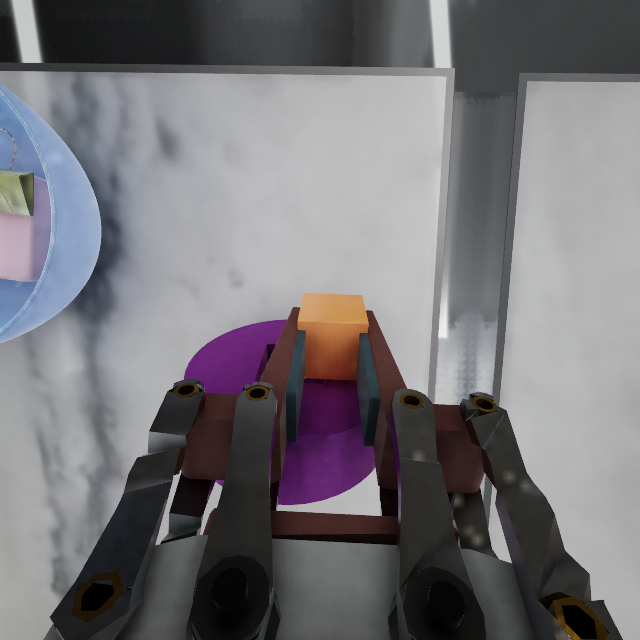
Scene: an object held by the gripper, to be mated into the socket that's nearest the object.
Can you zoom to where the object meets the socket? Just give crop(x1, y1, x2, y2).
crop(220, 200, 480, 460)
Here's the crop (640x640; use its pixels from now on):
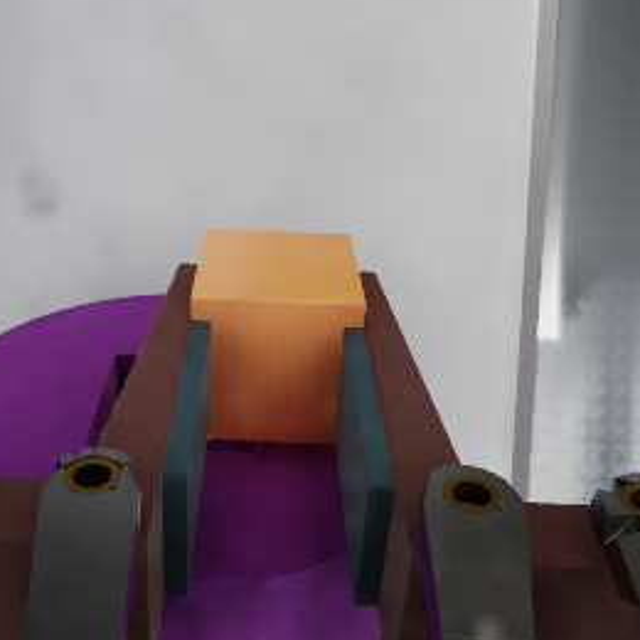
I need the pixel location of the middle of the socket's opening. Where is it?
(179,399)
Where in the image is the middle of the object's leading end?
(271,395)
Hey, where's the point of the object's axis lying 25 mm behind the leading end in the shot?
(277,273)
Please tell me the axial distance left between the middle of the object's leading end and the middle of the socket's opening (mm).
2.1 mm
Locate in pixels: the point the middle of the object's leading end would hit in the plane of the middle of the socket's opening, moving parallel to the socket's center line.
(270,404)
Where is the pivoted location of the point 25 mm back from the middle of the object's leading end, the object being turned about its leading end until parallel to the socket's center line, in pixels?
(277,273)
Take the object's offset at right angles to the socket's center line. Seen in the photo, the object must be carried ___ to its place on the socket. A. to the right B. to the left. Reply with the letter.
B
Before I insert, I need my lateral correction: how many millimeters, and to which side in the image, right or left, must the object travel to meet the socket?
17.2 mm, left
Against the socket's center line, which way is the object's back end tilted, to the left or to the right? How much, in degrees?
0 degrees
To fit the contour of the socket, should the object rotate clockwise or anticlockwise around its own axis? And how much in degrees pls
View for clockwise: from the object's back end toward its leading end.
anticlockwise, 1 degree
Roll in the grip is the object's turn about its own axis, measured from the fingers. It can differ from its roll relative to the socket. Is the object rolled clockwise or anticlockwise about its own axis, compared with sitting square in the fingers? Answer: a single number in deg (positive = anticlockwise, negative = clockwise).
0
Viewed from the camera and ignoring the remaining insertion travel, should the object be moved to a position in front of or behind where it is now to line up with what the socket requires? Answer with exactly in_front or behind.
behind
